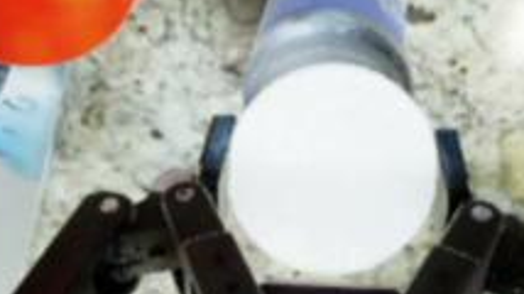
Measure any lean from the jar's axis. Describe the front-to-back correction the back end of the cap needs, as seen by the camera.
Leaning away from the camera

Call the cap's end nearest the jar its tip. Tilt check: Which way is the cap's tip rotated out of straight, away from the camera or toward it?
The tip is rotated 27° away from the camera.

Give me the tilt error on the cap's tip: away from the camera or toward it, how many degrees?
Away from the camera, 27°

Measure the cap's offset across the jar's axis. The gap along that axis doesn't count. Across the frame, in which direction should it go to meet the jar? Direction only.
left

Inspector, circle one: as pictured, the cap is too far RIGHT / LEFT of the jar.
Right

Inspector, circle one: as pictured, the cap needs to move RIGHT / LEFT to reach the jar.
Left
